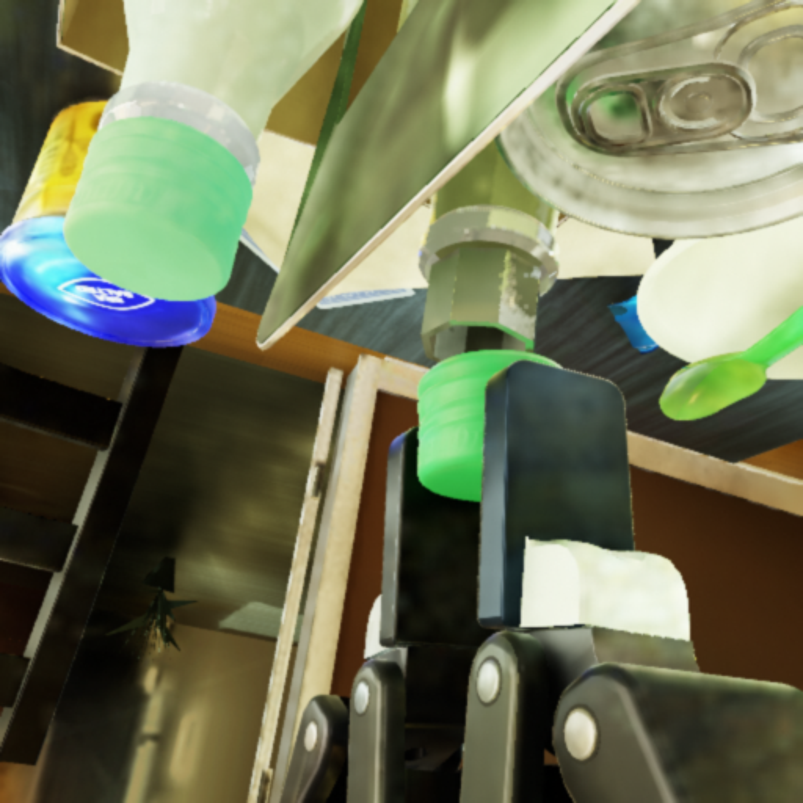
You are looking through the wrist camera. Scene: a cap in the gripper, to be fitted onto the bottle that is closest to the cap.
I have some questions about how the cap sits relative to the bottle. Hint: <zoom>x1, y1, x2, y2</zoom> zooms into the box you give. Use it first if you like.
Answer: <zoom>300, 220, 560, 480</zoom>
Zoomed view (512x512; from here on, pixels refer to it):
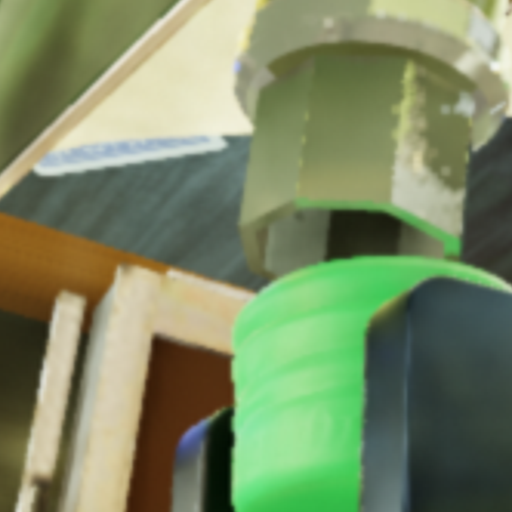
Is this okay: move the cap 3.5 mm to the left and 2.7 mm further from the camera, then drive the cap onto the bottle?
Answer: No. Swing the cap's back end 6° to the left and 3° nearer to the camera, pivoting on its leading end. Then make that move, and push it straight on.
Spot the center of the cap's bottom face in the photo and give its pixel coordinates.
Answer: (384, 313)
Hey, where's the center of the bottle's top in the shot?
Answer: (350, 255)
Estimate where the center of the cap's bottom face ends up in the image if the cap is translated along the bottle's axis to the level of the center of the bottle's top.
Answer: (391, 245)
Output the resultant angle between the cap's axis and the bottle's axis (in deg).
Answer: 7
